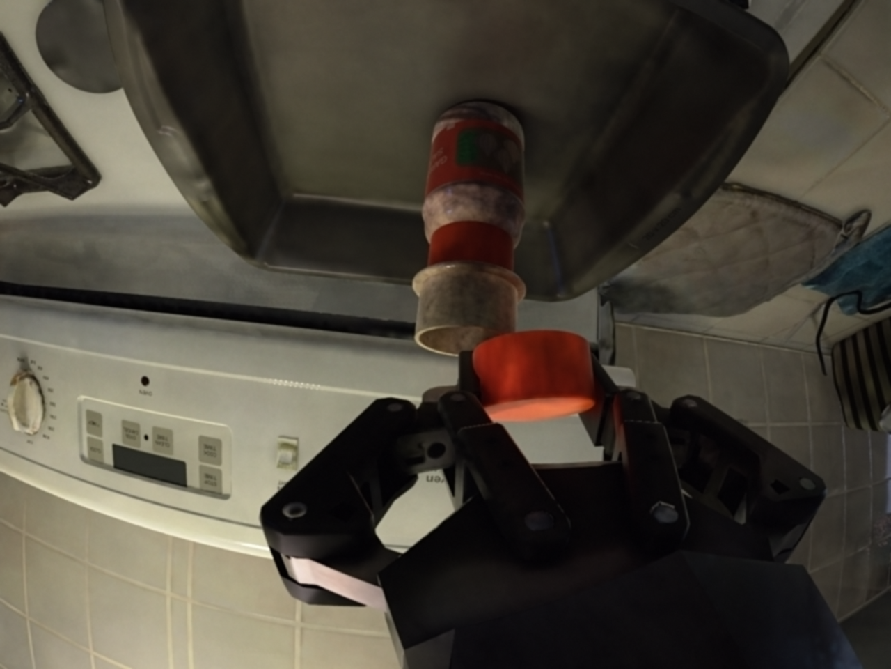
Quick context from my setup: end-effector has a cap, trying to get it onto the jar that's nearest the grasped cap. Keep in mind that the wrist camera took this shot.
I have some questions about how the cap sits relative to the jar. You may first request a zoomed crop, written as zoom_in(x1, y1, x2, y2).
zoom_in(350, 170, 770, 590)
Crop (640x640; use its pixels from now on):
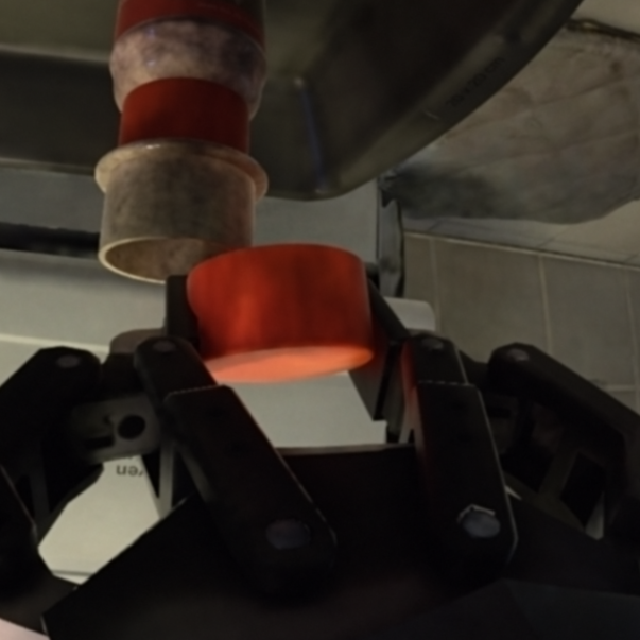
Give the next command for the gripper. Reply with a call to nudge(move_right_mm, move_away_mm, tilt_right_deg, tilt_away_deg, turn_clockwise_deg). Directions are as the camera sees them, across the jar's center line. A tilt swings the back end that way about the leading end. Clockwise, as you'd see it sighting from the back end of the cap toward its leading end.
nudge(-24.8, 1.7, -5, 2, 0)
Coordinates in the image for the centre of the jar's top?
(175, 264)
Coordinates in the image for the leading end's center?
(275, 276)
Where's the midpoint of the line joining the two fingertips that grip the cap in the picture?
(265, 308)
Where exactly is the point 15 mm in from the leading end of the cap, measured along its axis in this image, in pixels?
(280, 336)
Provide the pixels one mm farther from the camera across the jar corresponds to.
1.3
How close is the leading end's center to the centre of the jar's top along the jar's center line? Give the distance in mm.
2.6 mm
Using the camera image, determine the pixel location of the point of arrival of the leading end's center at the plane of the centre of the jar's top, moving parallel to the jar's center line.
(276, 265)
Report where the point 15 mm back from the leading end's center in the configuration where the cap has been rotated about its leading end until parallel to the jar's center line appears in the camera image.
(274, 336)
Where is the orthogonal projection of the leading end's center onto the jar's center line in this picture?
(175, 274)
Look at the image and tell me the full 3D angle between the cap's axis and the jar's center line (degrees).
5
